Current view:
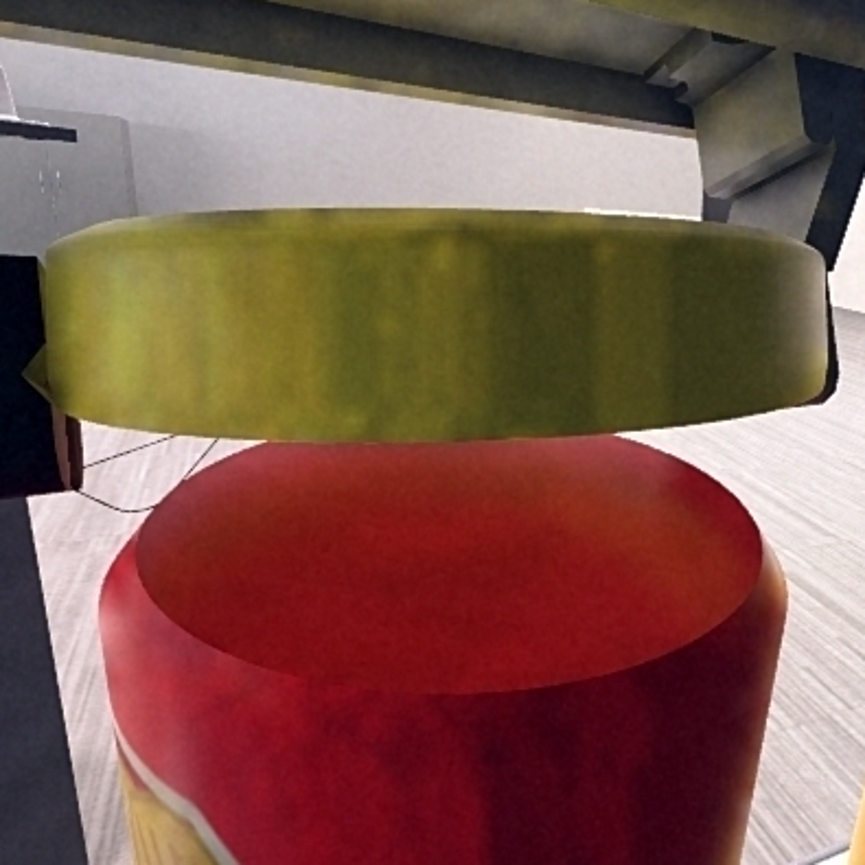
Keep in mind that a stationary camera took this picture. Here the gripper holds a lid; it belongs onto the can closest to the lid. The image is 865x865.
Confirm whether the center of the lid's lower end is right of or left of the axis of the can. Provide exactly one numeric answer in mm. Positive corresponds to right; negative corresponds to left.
-0.5
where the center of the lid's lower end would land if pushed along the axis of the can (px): (468, 484)
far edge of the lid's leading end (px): (475, 350)
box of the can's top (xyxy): [123, 413, 771, 703]
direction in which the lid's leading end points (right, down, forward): [0.00, 0.99, 0.16]
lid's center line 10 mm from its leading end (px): (469, 280)
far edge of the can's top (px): (474, 412)

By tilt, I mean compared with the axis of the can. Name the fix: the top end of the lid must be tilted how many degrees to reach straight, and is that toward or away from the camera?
8 degrees toward the camera

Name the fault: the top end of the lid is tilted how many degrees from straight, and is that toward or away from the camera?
8 degrees away from the camera
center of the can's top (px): (472, 500)
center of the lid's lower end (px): (471, 375)

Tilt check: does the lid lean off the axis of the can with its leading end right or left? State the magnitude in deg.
right, 3°

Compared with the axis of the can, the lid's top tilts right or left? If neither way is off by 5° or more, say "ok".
ok

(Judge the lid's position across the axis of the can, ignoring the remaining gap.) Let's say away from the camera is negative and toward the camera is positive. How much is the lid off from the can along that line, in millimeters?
-4.4 mm
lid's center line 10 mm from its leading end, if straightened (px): (474, 281)
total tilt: 9°
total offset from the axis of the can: 4.4 mm
